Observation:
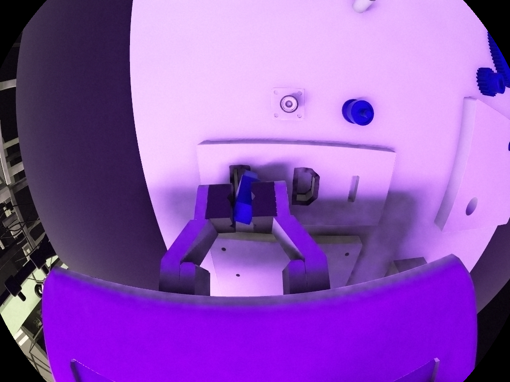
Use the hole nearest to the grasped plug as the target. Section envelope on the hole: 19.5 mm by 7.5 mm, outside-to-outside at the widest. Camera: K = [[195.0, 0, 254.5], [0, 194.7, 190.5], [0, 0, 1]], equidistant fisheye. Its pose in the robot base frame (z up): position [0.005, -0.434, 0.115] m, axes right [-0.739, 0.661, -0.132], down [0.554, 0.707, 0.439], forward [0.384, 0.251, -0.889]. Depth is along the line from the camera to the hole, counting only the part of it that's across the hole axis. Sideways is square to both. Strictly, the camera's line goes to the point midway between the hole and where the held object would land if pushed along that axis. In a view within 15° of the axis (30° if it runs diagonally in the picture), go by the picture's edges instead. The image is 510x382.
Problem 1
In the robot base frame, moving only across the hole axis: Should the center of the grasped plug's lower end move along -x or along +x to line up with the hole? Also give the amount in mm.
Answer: 3.7 mm +x
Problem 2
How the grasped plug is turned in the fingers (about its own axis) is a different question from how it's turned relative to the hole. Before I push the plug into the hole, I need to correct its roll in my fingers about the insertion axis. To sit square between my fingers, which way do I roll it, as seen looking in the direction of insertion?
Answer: Counterclockwise
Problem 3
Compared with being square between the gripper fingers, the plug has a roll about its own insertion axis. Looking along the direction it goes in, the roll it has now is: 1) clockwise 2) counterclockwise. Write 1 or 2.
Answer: 1
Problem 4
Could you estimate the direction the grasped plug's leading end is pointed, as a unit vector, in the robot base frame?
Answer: [0.09, -0.09, -0.99]
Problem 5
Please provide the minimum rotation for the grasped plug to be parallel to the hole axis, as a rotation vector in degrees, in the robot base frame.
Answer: [5, 5, 0]
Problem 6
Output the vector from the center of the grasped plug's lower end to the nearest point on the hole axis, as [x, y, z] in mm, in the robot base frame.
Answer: [3.7, -1.8, 0.0]
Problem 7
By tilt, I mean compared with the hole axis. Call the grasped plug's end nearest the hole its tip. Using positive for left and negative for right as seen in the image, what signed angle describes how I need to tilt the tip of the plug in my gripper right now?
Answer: -7°
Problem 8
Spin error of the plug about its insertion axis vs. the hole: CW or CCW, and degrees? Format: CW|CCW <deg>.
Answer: CW 20
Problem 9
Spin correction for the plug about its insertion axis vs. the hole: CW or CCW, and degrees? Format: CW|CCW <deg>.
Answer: CCW 20
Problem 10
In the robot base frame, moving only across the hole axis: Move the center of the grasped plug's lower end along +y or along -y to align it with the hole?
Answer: -y
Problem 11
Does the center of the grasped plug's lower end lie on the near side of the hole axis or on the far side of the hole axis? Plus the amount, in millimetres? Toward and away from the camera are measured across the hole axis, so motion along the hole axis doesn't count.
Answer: 2.6 mm to the near side
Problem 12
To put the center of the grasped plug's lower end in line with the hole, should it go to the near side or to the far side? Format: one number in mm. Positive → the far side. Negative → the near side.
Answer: 2.6
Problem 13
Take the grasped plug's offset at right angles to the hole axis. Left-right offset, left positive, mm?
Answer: -3.2 mm
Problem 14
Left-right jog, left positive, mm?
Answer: 3.2 mm
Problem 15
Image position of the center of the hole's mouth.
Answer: [240, 184]
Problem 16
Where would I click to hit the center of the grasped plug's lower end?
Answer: [246, 186]
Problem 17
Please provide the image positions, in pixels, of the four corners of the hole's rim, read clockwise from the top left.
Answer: [233, 168], [246, 169], [247, 200], [235, 199]
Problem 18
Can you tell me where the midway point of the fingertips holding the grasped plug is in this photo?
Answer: [242, 187]
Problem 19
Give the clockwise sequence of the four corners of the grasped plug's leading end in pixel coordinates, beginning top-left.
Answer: [245, 169], [257, 173], [246, 202], [235, 198]
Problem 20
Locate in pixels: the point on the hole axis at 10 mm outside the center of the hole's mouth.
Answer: [236, 192]
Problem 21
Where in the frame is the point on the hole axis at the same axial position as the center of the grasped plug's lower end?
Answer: [239, 188]
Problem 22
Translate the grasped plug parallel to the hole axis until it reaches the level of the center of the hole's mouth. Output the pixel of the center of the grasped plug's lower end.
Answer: [247, 183]
